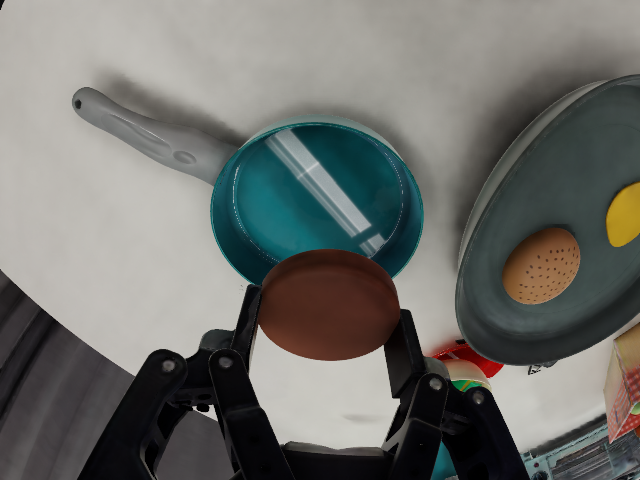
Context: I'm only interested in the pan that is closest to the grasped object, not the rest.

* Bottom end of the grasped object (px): [329, 301]
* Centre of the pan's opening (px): [315, 229]
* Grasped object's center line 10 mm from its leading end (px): [329, 317]
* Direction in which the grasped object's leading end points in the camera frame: [0.04, -0.59, 0.80]
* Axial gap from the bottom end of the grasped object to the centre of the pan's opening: 35.2 mm
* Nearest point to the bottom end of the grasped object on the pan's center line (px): [311, 275]
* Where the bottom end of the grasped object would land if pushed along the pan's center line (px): [330, 254]

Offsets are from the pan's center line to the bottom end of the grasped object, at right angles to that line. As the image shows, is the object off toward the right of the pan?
Yes

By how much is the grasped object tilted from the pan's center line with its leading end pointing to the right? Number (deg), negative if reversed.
0

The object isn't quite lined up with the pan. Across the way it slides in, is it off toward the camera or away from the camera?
away

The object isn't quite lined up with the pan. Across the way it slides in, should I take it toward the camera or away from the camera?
toward
